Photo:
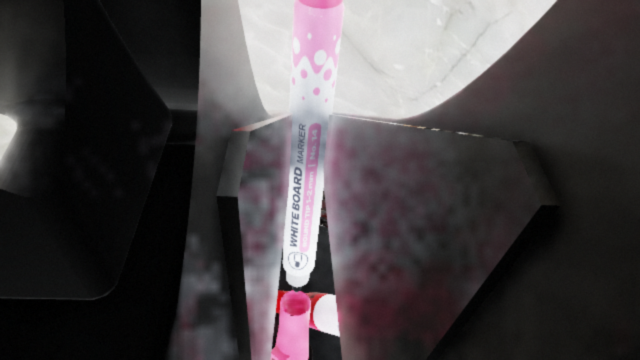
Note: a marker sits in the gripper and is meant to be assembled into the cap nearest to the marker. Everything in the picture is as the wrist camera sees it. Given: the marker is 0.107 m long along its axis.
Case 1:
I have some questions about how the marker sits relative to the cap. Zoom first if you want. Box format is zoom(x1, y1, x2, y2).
zoom(230, 250, 340, 360)
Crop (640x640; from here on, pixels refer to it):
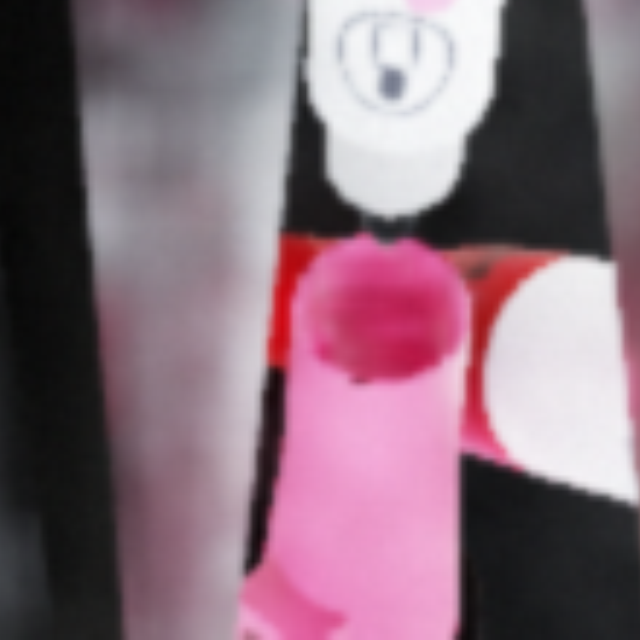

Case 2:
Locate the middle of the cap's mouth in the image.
[382, 308]

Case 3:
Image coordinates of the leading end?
[386, 240]

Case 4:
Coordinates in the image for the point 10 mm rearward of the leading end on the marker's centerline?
[394, 136]

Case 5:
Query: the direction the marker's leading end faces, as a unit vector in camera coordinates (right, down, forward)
[-0.08, 0.73, 0.68]

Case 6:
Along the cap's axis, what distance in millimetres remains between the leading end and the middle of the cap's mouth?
6.9 mm

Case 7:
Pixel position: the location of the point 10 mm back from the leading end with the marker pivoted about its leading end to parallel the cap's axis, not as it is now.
[394, 136]

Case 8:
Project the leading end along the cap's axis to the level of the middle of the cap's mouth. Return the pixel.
[381, 307]

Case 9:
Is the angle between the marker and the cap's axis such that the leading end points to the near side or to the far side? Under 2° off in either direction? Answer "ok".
ok

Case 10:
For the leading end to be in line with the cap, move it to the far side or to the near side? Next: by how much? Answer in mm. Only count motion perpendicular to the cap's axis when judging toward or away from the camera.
Near side, 0.1 mm

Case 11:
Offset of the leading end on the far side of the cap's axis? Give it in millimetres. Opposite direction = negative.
+0.1
